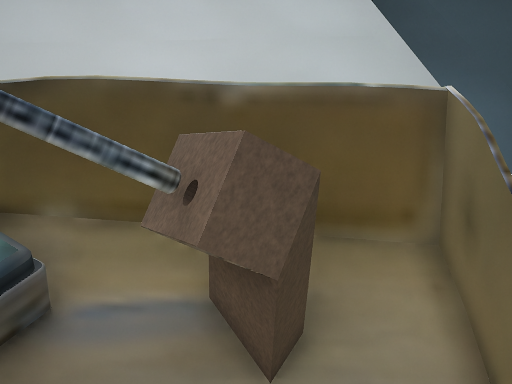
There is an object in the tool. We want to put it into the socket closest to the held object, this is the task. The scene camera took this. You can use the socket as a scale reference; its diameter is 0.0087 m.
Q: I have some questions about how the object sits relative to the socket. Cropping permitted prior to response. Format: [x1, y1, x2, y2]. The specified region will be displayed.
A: [100, 70, 270, 240]
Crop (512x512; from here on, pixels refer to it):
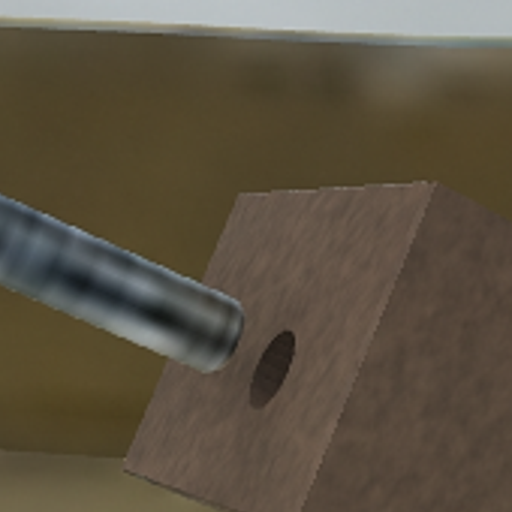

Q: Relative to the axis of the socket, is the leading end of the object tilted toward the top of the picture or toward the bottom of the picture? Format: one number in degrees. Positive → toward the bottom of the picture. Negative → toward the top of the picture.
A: -1

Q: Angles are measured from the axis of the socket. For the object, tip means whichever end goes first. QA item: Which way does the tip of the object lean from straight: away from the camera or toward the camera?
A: The tip leans 4° toward the camera.

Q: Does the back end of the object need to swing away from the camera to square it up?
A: No
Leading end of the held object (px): (230, 340)
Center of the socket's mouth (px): (271, 369)
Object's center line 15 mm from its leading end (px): (91, 279)
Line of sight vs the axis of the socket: 69°
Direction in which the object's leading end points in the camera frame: [0.84, 0.38, 0.38]
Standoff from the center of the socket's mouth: 6 mm
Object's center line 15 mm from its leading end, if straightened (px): (94, 278)
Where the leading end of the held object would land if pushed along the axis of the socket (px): (280, 363)
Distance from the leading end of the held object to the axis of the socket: 2 mm
